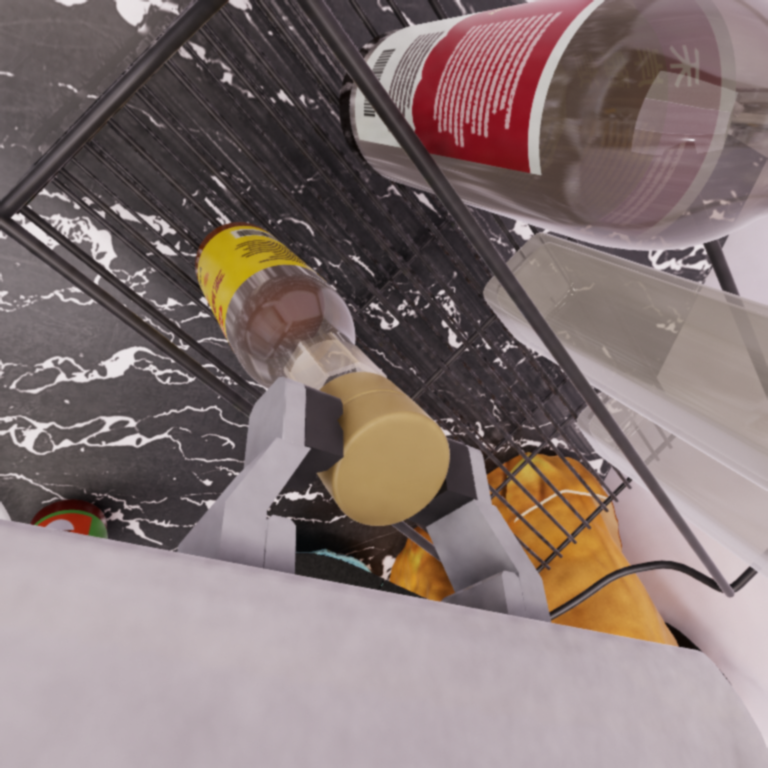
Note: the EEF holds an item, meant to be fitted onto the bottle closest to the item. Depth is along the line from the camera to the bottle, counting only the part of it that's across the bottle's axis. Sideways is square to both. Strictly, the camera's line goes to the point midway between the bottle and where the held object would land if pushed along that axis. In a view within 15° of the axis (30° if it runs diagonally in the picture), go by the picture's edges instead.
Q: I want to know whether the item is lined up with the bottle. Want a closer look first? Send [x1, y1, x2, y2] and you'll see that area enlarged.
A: [260, 330, 440, 510]
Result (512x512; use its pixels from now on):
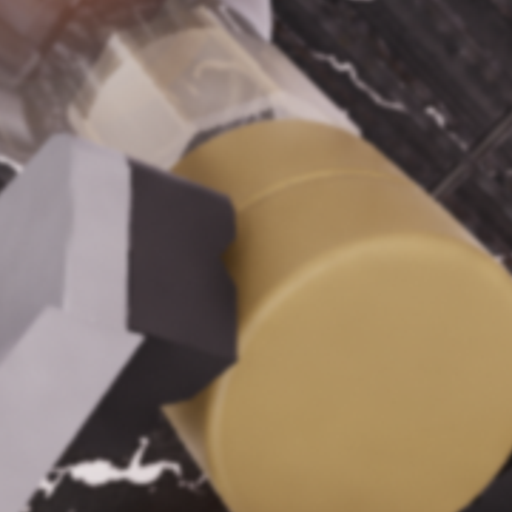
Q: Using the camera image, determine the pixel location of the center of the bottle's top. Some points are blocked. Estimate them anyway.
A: [256, 212]
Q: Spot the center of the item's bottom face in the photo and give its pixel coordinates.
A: [267, 267]
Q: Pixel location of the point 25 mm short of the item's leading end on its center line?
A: [377, 398]
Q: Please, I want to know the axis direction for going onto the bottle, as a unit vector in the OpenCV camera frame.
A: [-0.39, -0.41, 0.83]
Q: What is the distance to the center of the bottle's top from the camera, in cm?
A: 15.7 cm
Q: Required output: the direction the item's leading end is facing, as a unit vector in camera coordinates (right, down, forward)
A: [-0.39, -0.36, 0.85]
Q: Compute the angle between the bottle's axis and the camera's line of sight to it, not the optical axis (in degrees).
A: 34°
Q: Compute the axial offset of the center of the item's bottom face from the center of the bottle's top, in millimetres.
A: 2.8 mm
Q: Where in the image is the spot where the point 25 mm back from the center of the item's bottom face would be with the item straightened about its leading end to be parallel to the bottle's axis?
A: [377, 412]
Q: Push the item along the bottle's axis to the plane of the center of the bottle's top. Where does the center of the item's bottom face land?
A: [256, 253]
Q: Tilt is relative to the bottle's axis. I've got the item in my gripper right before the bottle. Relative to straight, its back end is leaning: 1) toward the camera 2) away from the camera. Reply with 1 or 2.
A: 1
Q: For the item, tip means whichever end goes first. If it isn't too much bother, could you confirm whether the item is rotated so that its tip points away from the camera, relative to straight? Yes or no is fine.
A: Yes
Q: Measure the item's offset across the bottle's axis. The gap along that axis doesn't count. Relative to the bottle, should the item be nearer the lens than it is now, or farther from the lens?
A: Nearer
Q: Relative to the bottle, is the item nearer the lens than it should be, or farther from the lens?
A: Farther
